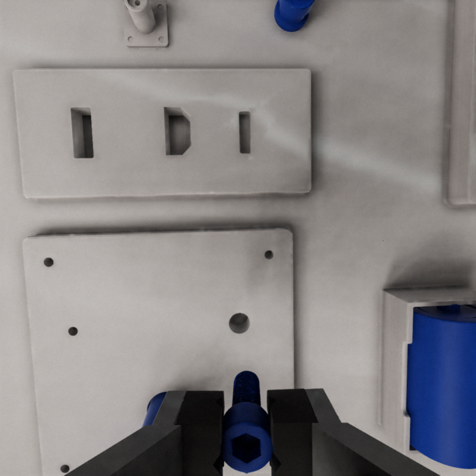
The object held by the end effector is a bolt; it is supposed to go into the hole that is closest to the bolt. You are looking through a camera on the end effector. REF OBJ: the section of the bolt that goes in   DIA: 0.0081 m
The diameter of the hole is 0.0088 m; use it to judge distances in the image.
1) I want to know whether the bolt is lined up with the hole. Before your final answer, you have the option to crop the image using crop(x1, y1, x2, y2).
crop(140, 256, 360, 476)
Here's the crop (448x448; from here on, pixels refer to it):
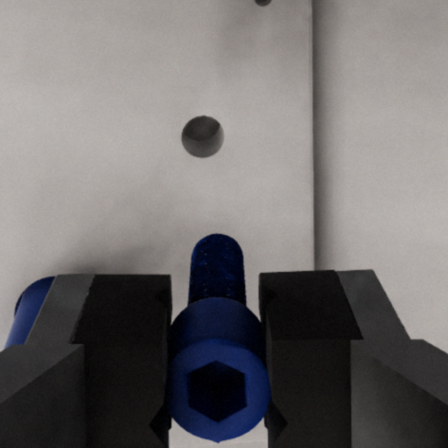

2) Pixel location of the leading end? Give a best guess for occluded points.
x=217, y=256

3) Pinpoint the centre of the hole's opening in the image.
x=203, y=137

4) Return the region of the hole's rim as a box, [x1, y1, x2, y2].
[181, 116, 224, 157]

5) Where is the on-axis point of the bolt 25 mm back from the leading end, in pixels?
x=217, y=370

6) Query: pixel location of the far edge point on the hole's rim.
x=206, y=157

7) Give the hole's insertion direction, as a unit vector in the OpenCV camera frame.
[-0.06, -0.09, 0.99]

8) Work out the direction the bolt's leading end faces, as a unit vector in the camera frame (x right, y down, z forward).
[0.03, -0.09, 1.00]

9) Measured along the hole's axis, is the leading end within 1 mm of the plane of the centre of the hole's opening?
No

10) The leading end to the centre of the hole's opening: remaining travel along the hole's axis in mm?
35 mm

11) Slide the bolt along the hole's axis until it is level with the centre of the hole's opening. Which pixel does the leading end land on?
x=203, y=166

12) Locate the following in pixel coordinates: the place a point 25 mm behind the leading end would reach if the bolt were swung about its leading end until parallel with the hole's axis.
x=235, y=371

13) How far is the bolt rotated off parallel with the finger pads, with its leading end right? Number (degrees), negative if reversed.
+1

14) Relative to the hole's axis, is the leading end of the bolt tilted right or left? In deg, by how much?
Right, 5 degrees

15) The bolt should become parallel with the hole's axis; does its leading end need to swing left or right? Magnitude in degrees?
Left, 5 degrees

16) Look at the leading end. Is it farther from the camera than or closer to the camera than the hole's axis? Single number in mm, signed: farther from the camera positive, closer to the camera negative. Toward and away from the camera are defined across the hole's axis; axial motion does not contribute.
+6

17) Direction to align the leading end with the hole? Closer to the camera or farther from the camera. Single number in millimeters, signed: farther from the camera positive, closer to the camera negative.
-6
